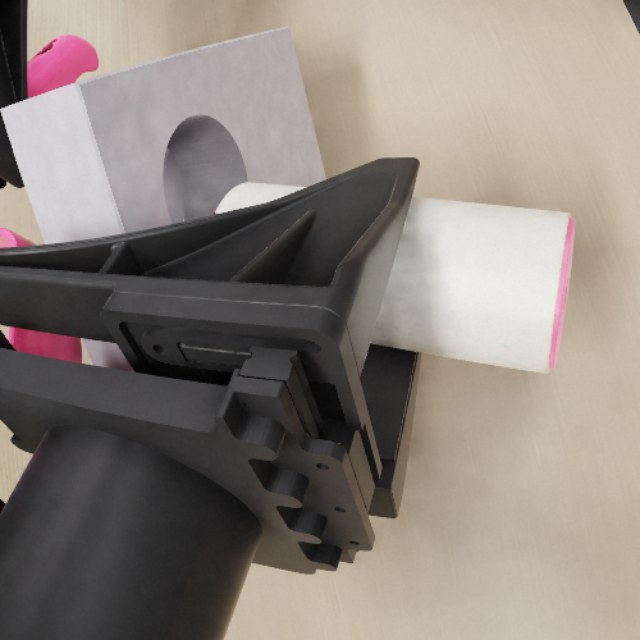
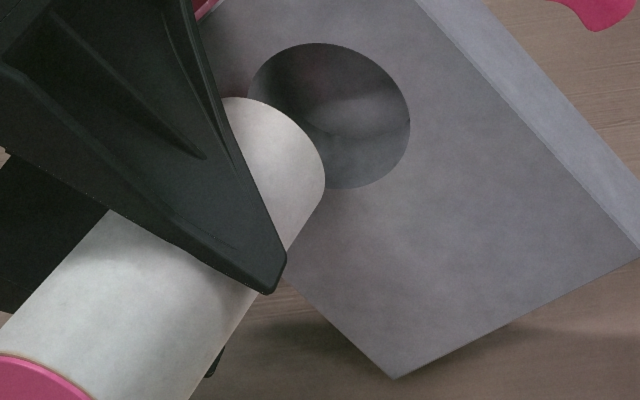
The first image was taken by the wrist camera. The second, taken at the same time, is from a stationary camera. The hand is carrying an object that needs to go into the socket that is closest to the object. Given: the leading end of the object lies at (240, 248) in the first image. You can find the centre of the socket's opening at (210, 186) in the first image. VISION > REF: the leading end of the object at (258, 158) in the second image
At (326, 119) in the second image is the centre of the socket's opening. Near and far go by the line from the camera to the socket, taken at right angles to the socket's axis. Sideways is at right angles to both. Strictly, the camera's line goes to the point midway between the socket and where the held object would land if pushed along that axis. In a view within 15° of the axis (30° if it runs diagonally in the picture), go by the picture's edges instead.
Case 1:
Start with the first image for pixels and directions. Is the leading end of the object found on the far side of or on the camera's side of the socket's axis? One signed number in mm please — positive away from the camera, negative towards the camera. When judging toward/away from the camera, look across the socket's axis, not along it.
1
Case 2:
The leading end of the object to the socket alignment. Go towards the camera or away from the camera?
towards
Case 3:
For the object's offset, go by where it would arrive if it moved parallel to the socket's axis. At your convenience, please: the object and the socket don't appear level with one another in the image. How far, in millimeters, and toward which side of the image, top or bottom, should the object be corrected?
Toward the top, 21 mm
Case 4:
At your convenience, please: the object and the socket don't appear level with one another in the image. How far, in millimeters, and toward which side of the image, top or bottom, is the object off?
Toward the bottom, 21 mm
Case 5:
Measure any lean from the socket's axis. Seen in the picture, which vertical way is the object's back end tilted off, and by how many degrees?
Down, 10°
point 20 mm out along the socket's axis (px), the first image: (262, 179)
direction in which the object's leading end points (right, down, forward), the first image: [-0.89, -0.11, 0.44]
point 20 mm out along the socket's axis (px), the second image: (309, 157)
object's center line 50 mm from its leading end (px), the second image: (169, 272)
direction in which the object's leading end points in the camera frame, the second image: [0.40, -0.60, 0.69]
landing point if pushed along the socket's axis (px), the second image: (267, 142)
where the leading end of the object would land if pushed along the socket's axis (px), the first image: (218, 250)
